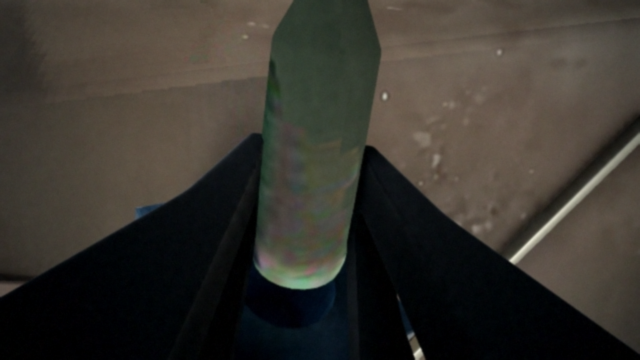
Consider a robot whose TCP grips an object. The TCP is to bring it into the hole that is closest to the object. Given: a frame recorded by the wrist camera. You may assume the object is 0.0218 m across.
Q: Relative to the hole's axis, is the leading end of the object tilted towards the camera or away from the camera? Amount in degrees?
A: towards, 11°
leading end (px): (296,260)
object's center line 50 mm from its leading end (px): (327,40)
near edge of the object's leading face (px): (280,288)
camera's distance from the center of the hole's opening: 11.0 cm
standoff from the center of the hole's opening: 8.0 mm
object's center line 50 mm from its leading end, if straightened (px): (386,78)
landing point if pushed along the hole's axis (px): (287,280)
